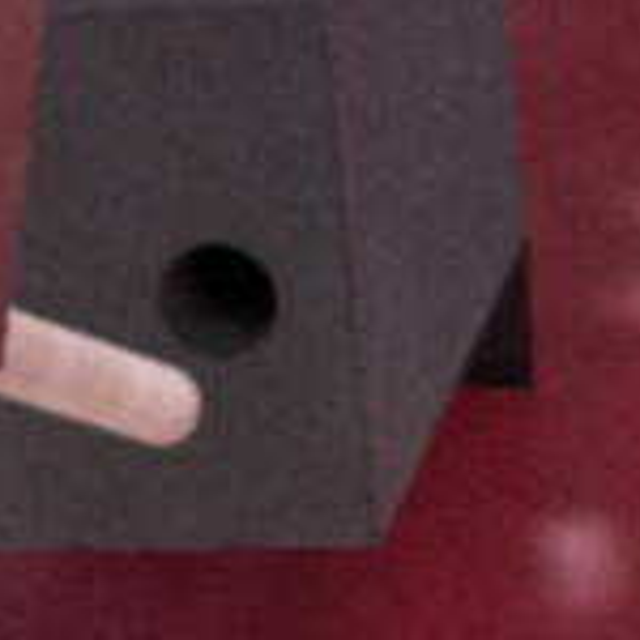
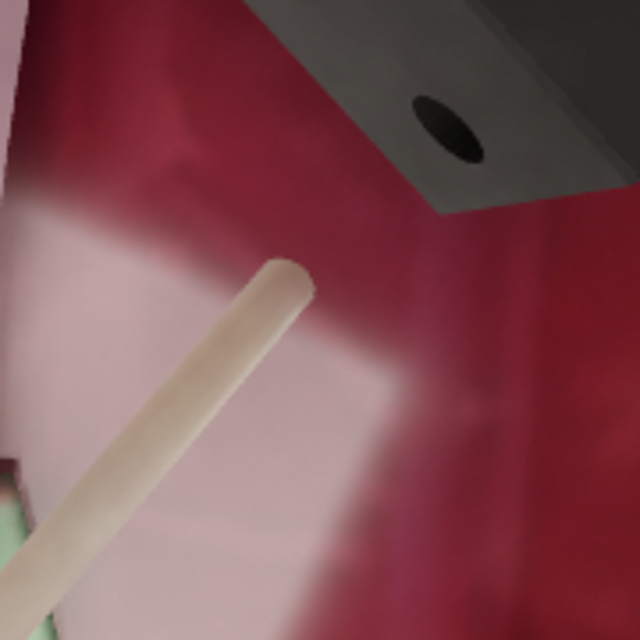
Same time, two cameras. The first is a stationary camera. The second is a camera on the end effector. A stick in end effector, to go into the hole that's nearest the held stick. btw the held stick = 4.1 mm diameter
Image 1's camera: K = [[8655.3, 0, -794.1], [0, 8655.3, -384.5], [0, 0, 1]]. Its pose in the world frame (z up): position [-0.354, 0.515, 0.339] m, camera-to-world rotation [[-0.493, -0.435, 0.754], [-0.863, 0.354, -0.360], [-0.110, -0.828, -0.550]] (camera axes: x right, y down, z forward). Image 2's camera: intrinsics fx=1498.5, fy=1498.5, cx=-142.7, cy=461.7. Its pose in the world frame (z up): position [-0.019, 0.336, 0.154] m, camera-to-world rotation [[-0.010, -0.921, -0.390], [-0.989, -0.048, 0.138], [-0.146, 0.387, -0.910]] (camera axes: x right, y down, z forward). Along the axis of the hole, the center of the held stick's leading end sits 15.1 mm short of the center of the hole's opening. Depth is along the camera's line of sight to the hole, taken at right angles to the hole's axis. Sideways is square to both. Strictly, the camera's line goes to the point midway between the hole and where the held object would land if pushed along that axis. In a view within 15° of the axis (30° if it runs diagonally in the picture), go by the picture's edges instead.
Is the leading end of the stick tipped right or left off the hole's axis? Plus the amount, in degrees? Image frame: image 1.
13° right

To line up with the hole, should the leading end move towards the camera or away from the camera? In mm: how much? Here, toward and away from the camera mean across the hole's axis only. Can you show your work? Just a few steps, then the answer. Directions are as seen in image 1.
Image 1: leading end at [163, 406], hole at [217, 301]
Image 2: leading end at [292, 277], hole at [447, 129]
Let g be the gap along the axis, d the offset away from image 1's camera, and s the offset to the right in image 1
s ≈ 0.2 mm
In image 1 it looks 6.3 mm out along the axis: 0.41 g + 0.91 d = 6.3
In image 2 it looks 14.4 mm out along the axis: 0.95 g + 0.24 d + 0.22 s = 14.4
Solving: g = 15.1 mm, d = 0.1 mm
=> 0.1 mm towards

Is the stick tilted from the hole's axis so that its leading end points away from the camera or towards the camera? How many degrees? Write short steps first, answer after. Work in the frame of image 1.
Leading end at [163, 406]
30 mm back along its center line: [36, 362]
If it were straight, that would be at [42, 624]
The difference has a component of 199.6 px towards the camera
At about 18.01 px/mm, that's 199.6 / 18.01 = 11.1 mm
Its tail end leans asin(11.1 / 30) = 22° that way, so its leading end points away from the camera
=> 22° away

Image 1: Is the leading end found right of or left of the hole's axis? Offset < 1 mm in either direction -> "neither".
neither
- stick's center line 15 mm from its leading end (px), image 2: [175, 414]
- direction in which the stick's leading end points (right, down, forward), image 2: [0.64, -0.68, 0.36]
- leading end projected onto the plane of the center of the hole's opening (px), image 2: [447, 131]
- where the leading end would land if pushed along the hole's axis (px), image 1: [219, 306]
